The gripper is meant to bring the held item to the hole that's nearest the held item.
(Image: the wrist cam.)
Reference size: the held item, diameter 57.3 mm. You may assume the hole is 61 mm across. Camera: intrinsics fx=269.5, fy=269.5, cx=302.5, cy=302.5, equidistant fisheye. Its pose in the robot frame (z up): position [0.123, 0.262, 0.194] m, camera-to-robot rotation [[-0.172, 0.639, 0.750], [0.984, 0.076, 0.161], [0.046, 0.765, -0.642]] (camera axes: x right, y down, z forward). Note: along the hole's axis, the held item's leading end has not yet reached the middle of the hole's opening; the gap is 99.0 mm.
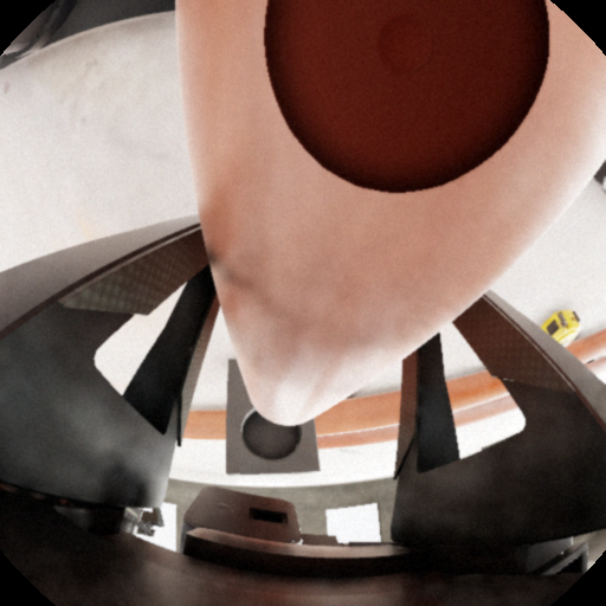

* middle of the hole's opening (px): (271,430)
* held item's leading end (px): (288,385)
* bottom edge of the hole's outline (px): (270,459)
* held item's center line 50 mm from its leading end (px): (296,364)
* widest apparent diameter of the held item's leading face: 82 px
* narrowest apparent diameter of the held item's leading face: 78 px
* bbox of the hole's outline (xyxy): [241, 403, 301, 459]
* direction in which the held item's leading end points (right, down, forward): [-0.13, 0.50, 0.86]
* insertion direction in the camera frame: [-0.17, 0.64, 0.75]
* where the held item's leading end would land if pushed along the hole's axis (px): (276,421)

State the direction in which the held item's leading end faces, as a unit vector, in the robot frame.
[0.98, 0.05, -0.18]

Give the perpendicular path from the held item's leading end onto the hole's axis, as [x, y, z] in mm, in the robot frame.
[0.0, -5.1, 10.6]

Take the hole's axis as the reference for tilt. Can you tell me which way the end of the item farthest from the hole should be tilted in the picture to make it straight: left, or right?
Right

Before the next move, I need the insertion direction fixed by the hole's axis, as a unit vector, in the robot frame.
[1.00, 0.00, 0.00]

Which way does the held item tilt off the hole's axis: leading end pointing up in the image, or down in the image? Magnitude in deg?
up, 10 deg

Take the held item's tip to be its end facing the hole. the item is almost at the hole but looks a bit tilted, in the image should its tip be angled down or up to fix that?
its tip should be angled down.

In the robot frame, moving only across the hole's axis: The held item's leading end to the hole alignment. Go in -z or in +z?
+z

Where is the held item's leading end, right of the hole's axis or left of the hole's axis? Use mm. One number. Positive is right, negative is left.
4.6

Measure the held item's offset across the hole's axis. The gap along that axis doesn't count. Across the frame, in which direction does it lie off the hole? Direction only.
right

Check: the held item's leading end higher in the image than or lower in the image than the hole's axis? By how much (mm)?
higher, 10.8 mm

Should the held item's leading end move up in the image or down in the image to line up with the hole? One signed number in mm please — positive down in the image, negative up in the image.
10.8
